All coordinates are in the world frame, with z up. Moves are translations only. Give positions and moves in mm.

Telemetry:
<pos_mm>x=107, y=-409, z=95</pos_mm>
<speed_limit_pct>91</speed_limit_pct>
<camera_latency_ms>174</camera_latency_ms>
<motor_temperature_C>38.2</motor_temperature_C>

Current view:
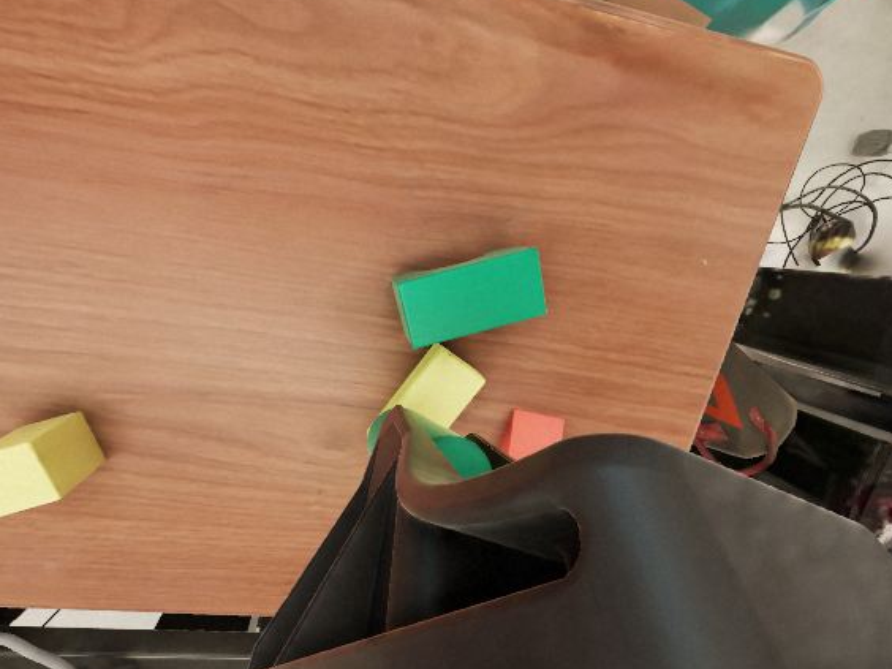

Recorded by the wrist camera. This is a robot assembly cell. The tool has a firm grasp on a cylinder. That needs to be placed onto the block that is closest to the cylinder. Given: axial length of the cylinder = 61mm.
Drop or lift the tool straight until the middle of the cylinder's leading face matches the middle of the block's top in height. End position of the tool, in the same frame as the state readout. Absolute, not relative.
x=107, y=-409, z=86
